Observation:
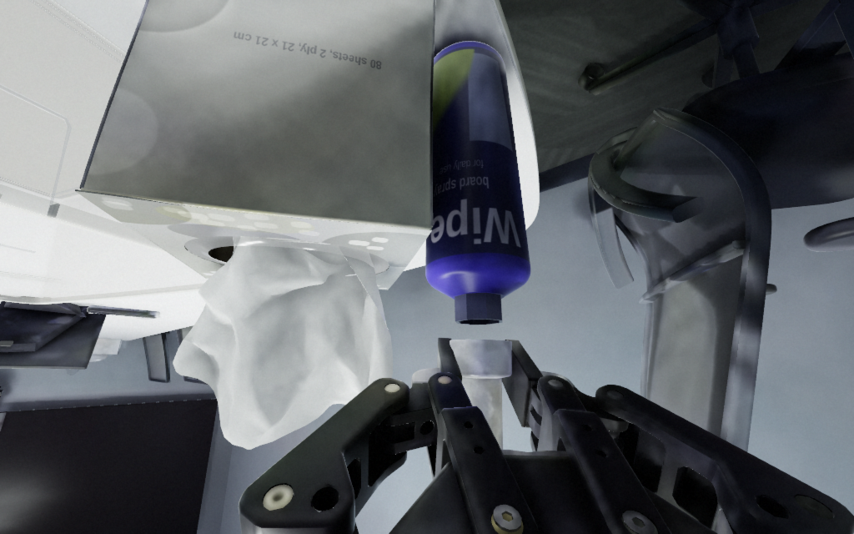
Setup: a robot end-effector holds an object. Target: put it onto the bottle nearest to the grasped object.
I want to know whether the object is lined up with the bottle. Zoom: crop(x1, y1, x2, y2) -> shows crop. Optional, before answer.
crop(420, 280, 580, 440)
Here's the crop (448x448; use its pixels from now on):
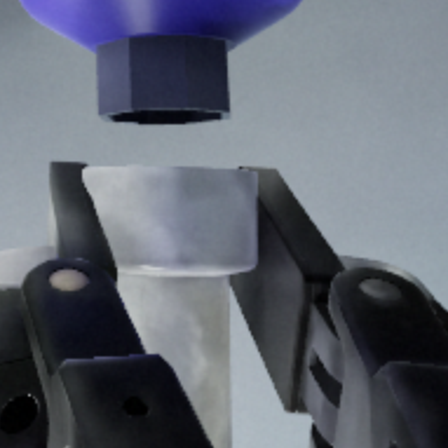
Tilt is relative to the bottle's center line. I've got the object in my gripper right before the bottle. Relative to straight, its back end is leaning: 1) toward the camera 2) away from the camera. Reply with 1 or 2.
2
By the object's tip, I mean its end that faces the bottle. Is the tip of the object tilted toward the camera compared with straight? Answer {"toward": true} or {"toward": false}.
{"toward": true}
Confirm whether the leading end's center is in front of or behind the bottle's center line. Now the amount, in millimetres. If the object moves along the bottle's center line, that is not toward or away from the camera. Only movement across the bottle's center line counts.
Hard to tell from this view: probably between 6 mm in front and 7 mm behind. A closer look or another angle would help.
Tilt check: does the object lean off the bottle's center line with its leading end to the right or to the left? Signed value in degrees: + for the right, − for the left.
1
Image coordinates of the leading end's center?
[168, 170]
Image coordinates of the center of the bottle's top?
[165, 117]
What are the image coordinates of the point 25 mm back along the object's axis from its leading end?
[170, 330]
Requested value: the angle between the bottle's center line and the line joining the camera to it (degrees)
83°
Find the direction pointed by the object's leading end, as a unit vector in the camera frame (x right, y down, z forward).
[0.02, -0.97, 0.24]
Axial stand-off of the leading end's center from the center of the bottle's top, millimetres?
9 mm
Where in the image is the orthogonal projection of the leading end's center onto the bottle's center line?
[167, 170]
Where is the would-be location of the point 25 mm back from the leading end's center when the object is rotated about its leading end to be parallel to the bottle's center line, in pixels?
[174, 331]
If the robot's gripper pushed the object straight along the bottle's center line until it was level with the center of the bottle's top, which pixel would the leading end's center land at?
[166, 117]
